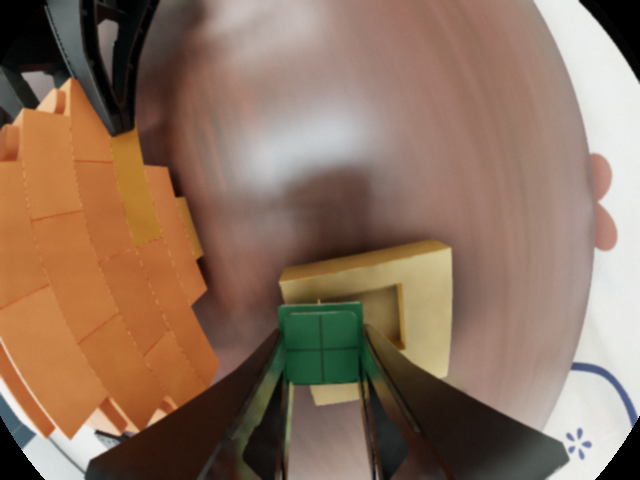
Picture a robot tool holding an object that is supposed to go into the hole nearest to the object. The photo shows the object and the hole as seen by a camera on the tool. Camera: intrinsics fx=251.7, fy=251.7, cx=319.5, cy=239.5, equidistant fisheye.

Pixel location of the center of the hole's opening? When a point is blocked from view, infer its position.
x=365, y=327
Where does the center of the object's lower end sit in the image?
x=322, y=341
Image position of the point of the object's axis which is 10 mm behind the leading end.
x=321, y=347
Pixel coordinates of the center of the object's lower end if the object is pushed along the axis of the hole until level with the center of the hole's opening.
x=321, y=327
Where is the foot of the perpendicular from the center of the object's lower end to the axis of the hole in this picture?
x=370, y=340
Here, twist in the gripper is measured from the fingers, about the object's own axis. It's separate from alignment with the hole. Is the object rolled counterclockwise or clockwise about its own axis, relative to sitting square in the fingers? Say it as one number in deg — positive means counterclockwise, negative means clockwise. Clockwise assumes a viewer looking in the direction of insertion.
-1
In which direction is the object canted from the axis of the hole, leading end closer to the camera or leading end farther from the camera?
farther
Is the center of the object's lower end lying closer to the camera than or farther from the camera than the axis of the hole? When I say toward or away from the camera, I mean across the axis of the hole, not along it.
closer
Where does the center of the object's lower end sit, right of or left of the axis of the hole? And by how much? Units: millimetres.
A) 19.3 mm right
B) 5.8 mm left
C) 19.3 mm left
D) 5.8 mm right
C
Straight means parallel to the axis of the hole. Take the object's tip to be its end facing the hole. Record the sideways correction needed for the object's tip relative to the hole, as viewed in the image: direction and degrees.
Right, 3°
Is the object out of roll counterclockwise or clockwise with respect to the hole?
clockwise
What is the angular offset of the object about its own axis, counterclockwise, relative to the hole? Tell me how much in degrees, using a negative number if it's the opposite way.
-8
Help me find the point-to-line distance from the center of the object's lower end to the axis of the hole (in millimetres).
19.7 mm
